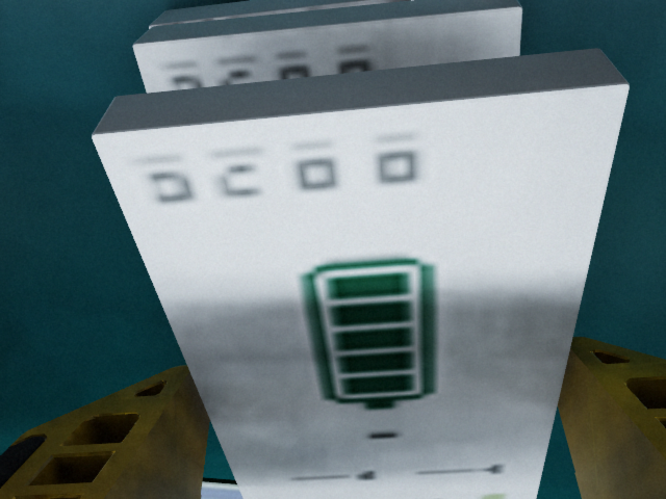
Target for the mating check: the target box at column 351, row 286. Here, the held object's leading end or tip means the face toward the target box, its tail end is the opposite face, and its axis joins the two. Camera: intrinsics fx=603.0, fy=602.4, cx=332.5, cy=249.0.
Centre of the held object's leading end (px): [375, 342]
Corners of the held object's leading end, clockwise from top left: [113, 94], [601, 45], [521, 479], [261, 491]
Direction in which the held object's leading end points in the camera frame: [0.01, -0.65, 0.76]
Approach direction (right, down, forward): [0.07, -0.58, 0.81]
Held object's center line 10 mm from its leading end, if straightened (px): [374, 374]
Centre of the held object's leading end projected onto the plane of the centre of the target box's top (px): [377, 285]
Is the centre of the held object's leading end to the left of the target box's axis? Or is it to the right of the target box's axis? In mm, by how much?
Right, 6.6 mm
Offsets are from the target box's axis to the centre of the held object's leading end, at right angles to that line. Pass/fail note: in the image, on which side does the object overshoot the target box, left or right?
Right
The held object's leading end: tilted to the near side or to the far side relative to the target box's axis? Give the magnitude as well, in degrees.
Near side, 5°
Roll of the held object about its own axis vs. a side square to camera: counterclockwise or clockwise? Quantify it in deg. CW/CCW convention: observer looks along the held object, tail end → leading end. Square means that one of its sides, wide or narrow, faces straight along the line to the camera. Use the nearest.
Counterclockwise, 1°
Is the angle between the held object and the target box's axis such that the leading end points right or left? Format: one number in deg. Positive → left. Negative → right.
4
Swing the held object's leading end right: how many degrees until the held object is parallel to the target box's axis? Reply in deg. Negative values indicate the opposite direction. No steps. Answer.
4
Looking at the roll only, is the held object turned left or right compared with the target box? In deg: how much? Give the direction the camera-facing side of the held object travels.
Right, 1°
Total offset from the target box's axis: 6.7 mm
